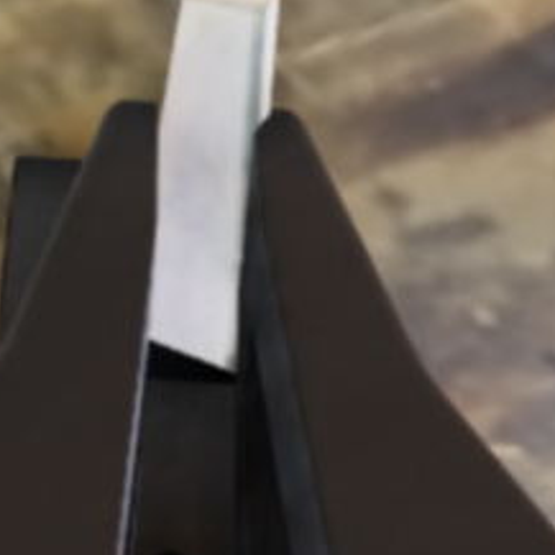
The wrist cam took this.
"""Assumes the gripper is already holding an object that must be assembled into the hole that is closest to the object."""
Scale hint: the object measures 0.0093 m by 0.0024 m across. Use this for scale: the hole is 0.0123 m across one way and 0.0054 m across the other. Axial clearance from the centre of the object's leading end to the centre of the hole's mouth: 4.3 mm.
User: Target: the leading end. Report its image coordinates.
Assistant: (186, 340)

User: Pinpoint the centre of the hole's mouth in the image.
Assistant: (177, 352)

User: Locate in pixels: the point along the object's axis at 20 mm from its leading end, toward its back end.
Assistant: (208, 164)

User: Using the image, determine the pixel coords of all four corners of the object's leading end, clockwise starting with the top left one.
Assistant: (137, 306), (249, 352), (236, 376), (123, 328)

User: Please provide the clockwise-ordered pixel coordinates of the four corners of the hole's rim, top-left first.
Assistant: (99, 319), (256, 329), (256, 385), (96, 375)

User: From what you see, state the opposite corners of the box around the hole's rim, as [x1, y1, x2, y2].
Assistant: [96, 319, 256, 385]

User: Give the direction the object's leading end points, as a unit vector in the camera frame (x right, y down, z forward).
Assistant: [-0.06, 0.78, 0.62]

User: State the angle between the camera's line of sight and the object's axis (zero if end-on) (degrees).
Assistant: 37

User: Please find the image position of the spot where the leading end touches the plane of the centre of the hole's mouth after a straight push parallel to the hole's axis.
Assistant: (182, 377)

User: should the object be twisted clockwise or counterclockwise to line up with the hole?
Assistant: counterclockwise

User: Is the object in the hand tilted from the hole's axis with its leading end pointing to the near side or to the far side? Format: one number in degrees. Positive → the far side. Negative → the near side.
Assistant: 2

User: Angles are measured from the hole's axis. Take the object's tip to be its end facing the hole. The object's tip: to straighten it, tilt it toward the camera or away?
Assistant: Toward, by 2°.

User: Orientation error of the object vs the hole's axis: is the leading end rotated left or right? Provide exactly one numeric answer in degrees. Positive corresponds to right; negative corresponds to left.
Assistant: -1

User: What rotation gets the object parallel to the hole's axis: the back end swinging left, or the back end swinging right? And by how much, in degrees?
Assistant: 1° left

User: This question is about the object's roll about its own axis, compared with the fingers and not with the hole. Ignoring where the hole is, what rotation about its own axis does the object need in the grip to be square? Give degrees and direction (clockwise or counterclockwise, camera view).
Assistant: 23° counterclockwise

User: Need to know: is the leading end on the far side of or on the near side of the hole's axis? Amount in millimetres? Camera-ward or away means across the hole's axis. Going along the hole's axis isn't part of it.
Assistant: 2.3 mm to the near side

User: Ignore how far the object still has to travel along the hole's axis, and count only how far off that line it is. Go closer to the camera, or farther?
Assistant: Farther.

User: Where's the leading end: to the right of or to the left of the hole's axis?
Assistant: Right

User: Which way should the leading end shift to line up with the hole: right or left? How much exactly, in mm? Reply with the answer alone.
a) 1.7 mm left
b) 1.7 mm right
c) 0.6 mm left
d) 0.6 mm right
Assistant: c

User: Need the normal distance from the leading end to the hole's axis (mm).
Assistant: 2.4
